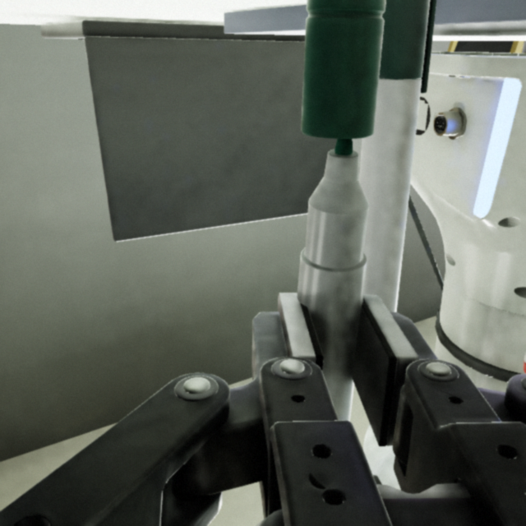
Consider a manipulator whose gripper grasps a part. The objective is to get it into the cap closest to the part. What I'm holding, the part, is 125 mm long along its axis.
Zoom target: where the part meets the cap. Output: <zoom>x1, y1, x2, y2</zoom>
<zoom>250, 110, 420, 280</zoom>
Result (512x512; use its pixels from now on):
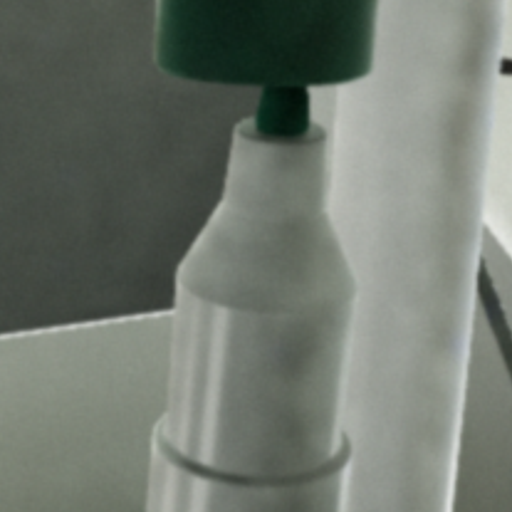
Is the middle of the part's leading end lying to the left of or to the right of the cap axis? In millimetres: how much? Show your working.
Leading end at [286, 75], cap at [262, 69]
Gap along the axis ≈ 0.5 mm
Pushed straight in, it lands at [286, 69]
Its miss has a component of 24.5 px to the right
Scale that way ≈ 13.66 px/mm
Offset = 24.5 / 13.66 = 1.8 mm
Answer: 1.8 mm right
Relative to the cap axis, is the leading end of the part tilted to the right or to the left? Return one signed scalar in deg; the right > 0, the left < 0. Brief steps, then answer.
Leading end at [286, 75]
30 mm back along its center line: [254, 437]
If it were straight, that would be at [265, 455]
The difference has a component of 12.1 px to the left
At about 12.46 px/mm, that's 12.1 / 12.46 = 1.0 mm
Its rear end leans asin(1.0 / 30) = 2° that way, so its leading end points to the right
Answer: 2
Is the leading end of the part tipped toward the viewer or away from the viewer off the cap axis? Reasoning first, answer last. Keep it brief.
Leading end at [286, 75]
30 mm back along its center line: [254, 437]
If it were straight, that would be at [265, 455]
The difference has a component of 15.5 px away from the viewer
At about 4.24 px/mm, that's 15.5 / 4.24 = 3.7 mm
Its rear end leans asin(3.7 / 30) = 7° that way, so its leading end points toward the viewer
Answer: toward
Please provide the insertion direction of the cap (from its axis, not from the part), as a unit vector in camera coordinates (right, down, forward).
[0.01, -0.94, -0.35]
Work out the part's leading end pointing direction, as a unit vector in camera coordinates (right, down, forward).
[0.02, -0.88, -0.47]
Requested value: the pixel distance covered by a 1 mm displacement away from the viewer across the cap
2.0
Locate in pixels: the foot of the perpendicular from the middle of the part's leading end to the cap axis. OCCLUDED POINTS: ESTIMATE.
[262, 75]
